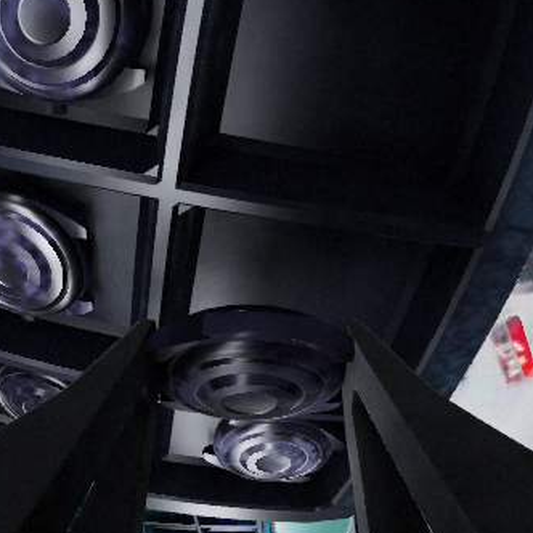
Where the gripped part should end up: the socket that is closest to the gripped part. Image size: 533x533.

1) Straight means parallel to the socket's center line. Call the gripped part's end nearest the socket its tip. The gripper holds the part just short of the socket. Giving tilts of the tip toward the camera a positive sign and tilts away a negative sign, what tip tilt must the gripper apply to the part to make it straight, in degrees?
-15°
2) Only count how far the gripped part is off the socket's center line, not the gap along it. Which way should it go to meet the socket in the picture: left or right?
Right
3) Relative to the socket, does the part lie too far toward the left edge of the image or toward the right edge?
It lies too far toward the left edge.
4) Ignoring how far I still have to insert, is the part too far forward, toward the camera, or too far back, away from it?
It's too far forward.
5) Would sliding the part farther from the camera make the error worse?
No
